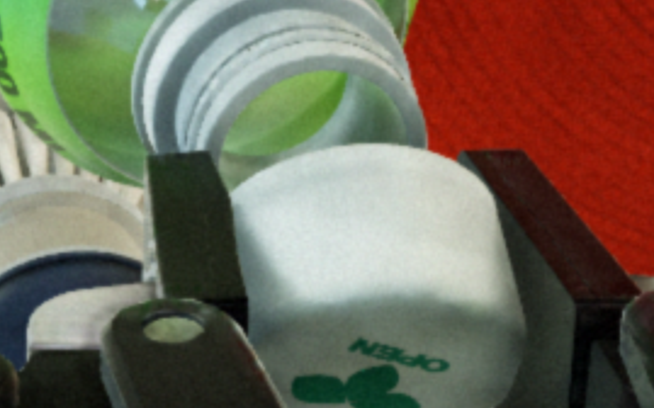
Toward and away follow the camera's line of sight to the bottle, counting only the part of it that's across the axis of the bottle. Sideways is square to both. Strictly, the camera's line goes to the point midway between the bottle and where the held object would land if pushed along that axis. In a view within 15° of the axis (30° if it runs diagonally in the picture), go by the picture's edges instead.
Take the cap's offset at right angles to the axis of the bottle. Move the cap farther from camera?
No

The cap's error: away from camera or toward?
Away from the camera.

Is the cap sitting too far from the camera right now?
Yes

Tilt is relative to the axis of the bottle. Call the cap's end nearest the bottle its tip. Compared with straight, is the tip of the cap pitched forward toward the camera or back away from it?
The tip is pitched forward toward the camera.

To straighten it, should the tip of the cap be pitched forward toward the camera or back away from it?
The tip should be pitched back away from the camera.

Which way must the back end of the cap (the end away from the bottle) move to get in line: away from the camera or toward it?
Toward it

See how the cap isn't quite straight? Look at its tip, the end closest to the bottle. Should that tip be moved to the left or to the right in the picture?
Left

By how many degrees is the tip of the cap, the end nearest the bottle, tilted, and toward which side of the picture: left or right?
17° to the right
